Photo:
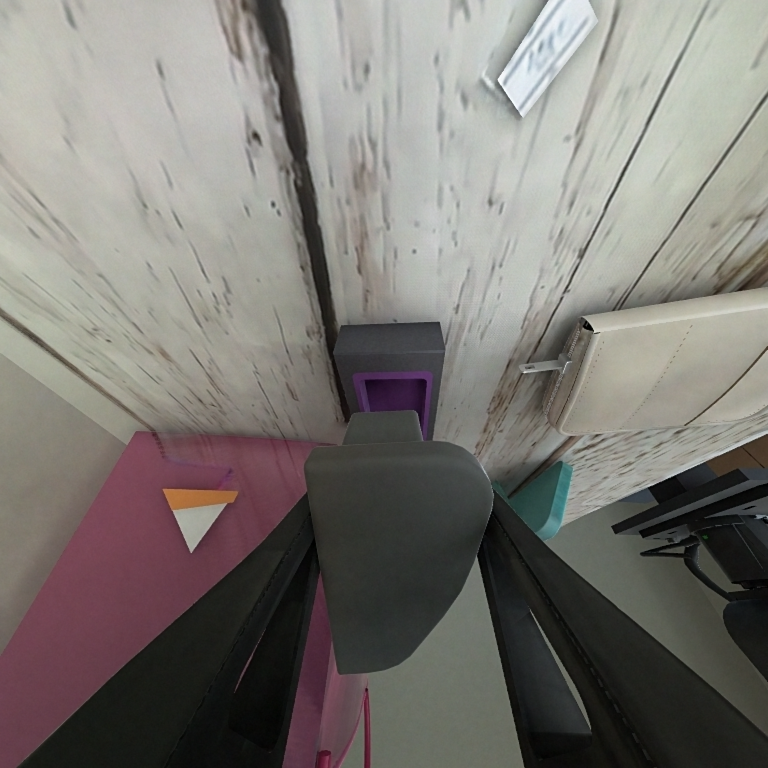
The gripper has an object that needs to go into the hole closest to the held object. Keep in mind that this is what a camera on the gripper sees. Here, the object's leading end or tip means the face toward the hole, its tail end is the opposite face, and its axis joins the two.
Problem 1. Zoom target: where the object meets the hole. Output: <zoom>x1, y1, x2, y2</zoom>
<zoom>230, 270, 580, 620</zoom>
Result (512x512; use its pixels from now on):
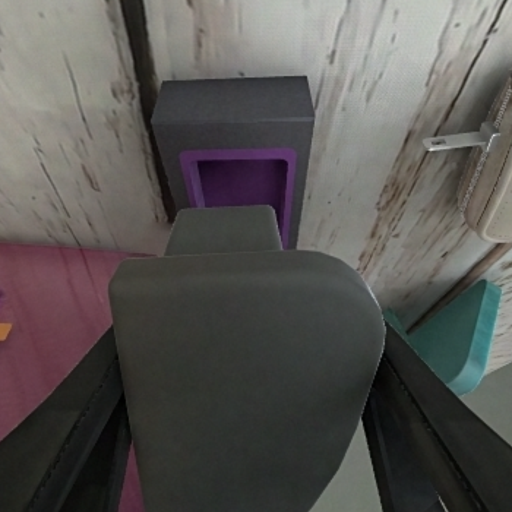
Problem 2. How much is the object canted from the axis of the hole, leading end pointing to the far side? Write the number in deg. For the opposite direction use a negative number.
26
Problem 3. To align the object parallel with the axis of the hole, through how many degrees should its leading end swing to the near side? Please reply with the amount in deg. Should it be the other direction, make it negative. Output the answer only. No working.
26
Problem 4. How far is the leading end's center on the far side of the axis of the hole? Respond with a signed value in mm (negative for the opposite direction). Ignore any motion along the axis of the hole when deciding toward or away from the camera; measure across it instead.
0.0
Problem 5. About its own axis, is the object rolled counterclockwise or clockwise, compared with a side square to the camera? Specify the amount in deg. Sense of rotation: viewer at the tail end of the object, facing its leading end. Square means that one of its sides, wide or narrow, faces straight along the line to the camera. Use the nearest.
Counterclockwise, 5°
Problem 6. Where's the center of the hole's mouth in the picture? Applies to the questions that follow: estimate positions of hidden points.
[241, 216]
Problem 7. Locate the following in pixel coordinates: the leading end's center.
[231, 284]
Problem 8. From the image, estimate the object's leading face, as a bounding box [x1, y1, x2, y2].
[178, 203, 276, 352]
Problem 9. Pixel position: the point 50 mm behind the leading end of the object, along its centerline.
[227, 410]
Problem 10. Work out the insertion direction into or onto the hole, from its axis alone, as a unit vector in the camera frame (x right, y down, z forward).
[0.04, -0.73, 0.69]
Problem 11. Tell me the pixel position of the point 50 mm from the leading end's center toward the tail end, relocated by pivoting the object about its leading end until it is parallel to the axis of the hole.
[225, 445]
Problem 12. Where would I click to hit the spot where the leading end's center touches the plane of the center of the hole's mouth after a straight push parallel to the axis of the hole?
[233, 216]
